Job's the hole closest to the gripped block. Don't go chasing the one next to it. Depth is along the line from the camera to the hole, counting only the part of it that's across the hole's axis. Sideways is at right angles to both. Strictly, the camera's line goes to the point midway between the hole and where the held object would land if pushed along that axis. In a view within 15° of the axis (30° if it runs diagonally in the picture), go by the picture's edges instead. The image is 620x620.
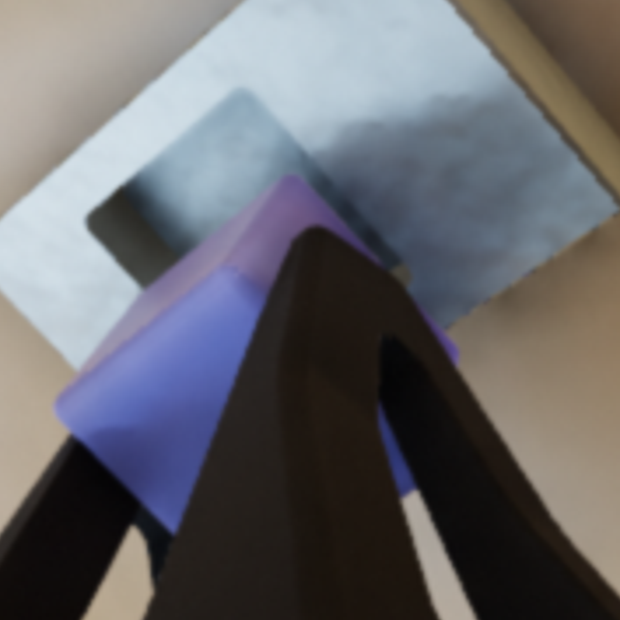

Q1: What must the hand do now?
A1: Shift the gripped block 10 mm left and 3 mm to the near side. Then push it straight in.

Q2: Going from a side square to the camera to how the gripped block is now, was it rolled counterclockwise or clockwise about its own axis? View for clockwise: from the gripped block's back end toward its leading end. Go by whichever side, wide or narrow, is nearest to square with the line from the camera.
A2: Clockwise

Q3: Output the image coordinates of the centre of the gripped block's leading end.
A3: x=296, y=322

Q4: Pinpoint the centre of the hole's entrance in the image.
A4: x=244, y=250

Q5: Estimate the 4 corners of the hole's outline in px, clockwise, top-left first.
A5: x=78, y=221, x=243, y=80, x=418, y=280, x=245, y=401

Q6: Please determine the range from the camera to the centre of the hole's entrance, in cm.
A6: 14.5 cm

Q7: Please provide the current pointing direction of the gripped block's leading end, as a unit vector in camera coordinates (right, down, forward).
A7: [0.19, -0.35, 0.92]

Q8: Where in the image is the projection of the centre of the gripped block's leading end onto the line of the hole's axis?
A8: x=235, y=262

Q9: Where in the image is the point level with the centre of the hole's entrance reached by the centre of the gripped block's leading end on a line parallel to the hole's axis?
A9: x=304, y=308
